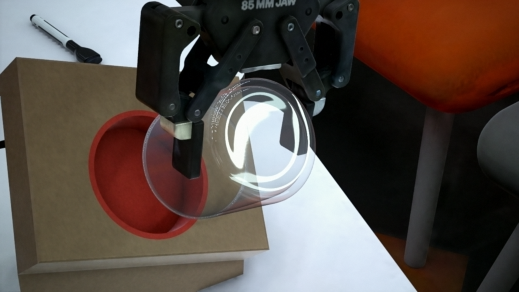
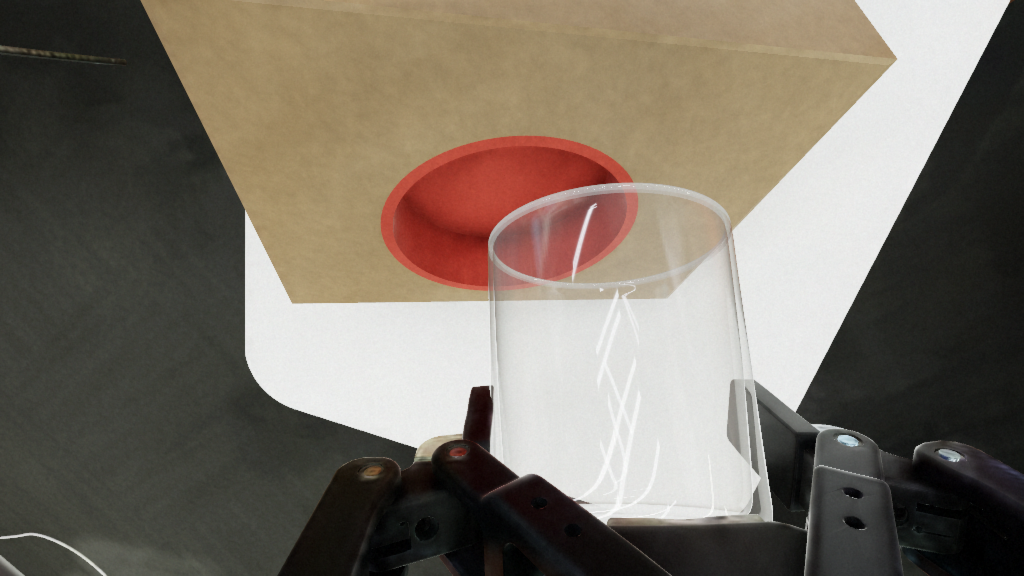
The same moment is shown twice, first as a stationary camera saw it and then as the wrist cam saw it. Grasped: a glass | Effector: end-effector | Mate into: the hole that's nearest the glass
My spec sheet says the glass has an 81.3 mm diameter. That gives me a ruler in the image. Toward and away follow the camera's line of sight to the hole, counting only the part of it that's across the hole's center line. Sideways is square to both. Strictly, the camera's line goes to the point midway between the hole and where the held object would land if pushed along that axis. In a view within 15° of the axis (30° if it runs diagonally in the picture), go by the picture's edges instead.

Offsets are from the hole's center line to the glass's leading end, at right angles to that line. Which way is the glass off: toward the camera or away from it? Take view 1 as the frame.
Away from the camera, 30.8 mm.

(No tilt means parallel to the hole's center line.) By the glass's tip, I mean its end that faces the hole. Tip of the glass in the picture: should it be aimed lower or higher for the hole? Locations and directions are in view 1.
lower

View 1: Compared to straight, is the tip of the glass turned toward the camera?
No
